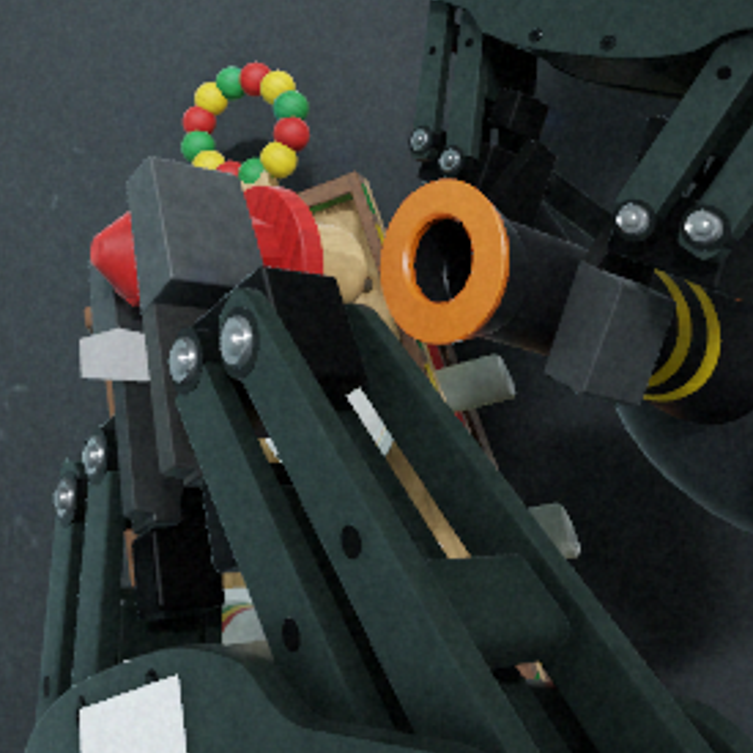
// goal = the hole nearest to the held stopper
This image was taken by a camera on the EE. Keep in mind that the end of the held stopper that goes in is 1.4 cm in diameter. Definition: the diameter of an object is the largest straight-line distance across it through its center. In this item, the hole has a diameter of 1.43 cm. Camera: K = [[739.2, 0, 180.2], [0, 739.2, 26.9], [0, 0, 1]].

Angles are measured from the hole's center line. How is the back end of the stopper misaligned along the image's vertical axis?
Tilted down
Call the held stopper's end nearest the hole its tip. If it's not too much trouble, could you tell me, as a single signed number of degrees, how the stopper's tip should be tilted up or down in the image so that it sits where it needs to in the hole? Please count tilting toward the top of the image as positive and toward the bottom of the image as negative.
-9°
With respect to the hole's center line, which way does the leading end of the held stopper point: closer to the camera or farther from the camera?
farther
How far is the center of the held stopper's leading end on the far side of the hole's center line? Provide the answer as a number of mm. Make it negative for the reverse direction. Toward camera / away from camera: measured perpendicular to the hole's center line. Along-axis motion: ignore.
5
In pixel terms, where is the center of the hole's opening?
[436, 258]
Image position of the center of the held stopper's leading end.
[340, 269]
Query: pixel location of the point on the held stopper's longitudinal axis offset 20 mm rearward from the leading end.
[243, 261]
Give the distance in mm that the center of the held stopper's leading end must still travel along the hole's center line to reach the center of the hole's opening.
15 mm
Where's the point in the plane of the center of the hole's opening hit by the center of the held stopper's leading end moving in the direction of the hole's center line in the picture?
[406, 289]
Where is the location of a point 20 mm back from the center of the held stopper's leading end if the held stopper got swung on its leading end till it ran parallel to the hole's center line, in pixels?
[241, 239]
